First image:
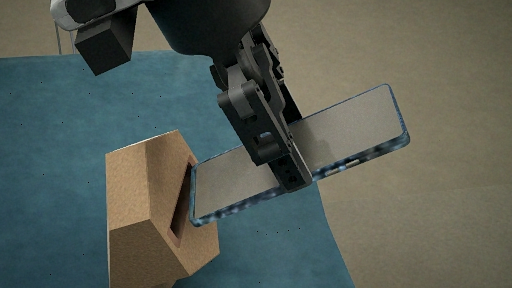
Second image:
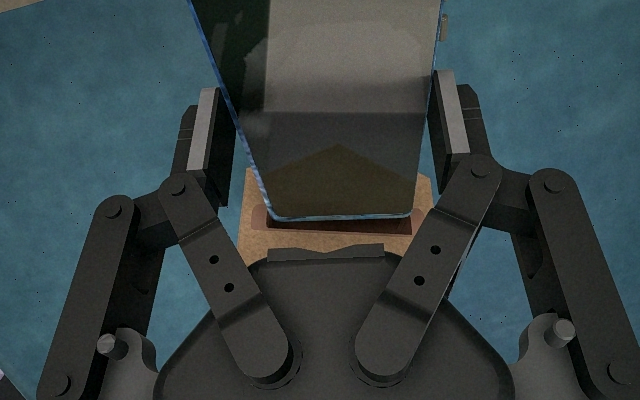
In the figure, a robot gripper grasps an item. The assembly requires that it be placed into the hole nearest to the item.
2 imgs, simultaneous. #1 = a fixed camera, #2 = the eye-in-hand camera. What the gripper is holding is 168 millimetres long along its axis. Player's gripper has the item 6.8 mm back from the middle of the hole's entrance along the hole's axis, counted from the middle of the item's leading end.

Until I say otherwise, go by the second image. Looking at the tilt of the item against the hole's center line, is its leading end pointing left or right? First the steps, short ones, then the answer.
Leading end at (340, 213)
50 mm back along its center line: (333, 155)
If it were straight, that would be at (353, 154)
The difference has a component of 18.7 px left
At about 2.37 px/mm, that's 18.7 / 2.37 = 7.9 mm
Its tail end leans asin(7.9 / 50) = 9° that way, so its leading end points right
=> right
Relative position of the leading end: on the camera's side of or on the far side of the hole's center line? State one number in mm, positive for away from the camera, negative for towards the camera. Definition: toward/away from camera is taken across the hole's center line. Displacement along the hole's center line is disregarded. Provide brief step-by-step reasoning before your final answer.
The second image: leading end at (340, 213), hole at (339, 219)
The first image: leading end at (191, 196), hole at (184, 199)
Let g be the gap along the axis, d the offset away from the second image's camera, and s the offset to the right in the second image
s ≈ 0.0 mm
In the second image it looks 2.8 mm out along the axis: 0.5 g + 0.87 d = 2.8
In the first image it looks 6.0 mm out along the axis: 0.9 g + 0.19 d - 0.4 s = 6.0
Solving: g = 6.8 mm, d = -0.7 mm
=> -0.7
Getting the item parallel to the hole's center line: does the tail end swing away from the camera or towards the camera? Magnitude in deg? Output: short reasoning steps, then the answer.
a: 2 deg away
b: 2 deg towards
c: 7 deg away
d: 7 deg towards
Leading end at (340, 213)
50 mm back along its center line: (333, 155)
If it were straight, that would be at (353, 154)
The difference has a component of 3.2 px towards the camera
At about 1.89 px/mm, that's 3.2 / 1.89 = 1.7 mm
Its tail end leans asin(1.7 / 50) = 2° that way, so its leading end points away from the camera
=> a
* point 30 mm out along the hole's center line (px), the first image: (219, 189)
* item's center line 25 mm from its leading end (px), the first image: (221, 184)
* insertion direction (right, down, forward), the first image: [-0.89, 0.28, 0.35]
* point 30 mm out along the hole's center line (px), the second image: (345, 188)
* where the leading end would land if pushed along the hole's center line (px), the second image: (339, 220)
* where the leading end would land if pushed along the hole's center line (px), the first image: (183, 199)
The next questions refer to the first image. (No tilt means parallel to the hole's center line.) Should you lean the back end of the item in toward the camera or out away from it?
toward
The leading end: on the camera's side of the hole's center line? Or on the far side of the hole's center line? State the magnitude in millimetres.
0.3 mm to the camera's side
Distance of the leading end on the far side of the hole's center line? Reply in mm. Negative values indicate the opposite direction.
-0.3
